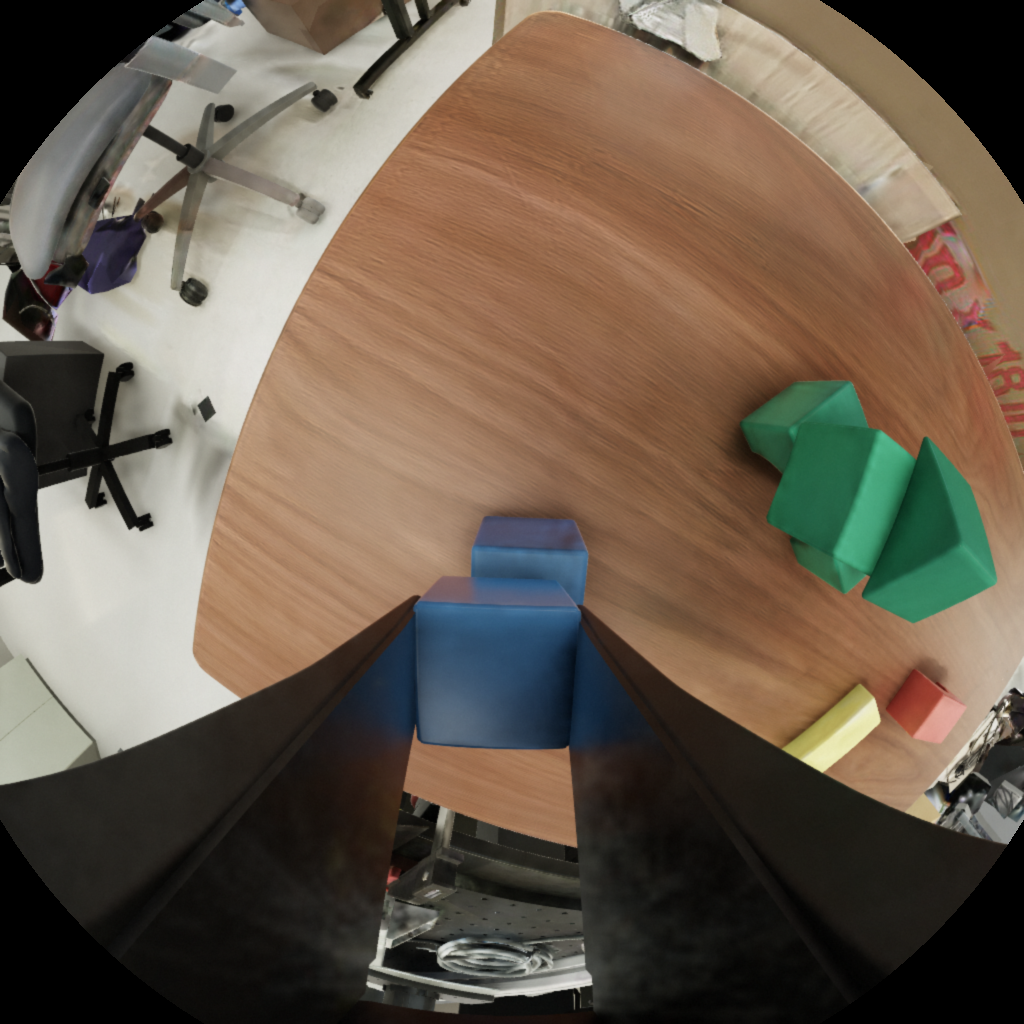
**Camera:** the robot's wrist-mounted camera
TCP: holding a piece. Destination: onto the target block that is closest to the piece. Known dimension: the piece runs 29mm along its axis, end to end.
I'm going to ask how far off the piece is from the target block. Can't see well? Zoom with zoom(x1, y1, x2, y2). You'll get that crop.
zoom(160, 380, 660, 880)
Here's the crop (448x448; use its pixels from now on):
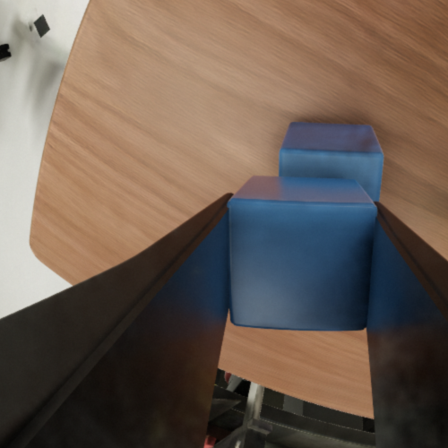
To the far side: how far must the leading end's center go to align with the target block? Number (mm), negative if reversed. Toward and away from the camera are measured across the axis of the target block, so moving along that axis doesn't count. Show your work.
Leading end at (302,228), target block at (326,246)
Gap along the axis ≈ 6.4 mm
Pushed straight on, it lands at (303,216)
Its miss has a component of 28.2 px to the near side
Scale that way ≈ 2.87 px/mm
Offset = 28.2 / 2.87 = 9.8 mm
Answer: 9.8
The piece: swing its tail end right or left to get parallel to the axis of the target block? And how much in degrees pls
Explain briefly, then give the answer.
Leading end at (302,228)
20 mm back along its center line: (300,255)
If it were straight, that would be at (296,274)
The difference has a component of 3.5 px right
At about 4.56 px/mm, that's 3.5 / 4.56 = 0.8 mm
Its tail end leans asin(0.8 / 20) = 2° that way, so its leading end points left
Answer: left, 2°
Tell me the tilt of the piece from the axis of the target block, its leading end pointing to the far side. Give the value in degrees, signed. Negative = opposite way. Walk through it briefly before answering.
Leading end at (302,228)
20 mm back along its center line: (300,255)
If it were straight, that would be at (296,274)
The difference has a component of 17.6 px to the near side
At about 3.52 px/mm, that's 17.6 / 3.52 = 5.0 mm
Its tail end leans asin(5.0 / 20) = 14° that way, so its leading end points to the far side
Answer: 14
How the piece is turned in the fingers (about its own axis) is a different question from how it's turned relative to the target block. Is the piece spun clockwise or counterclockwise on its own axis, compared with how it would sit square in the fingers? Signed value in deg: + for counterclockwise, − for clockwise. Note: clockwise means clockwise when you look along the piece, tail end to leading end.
1
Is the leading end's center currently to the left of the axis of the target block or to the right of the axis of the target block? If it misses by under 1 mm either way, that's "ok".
left
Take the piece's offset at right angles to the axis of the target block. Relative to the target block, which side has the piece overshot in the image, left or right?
Left
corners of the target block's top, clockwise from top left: (277,148), (385,153), (363,317), (279,314)
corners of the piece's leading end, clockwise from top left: (249,174), (358,178), (352,276), (249,273)
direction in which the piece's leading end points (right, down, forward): [-0.02, 0.00, 1.00]
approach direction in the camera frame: [0.03, -0.25, 0.97]
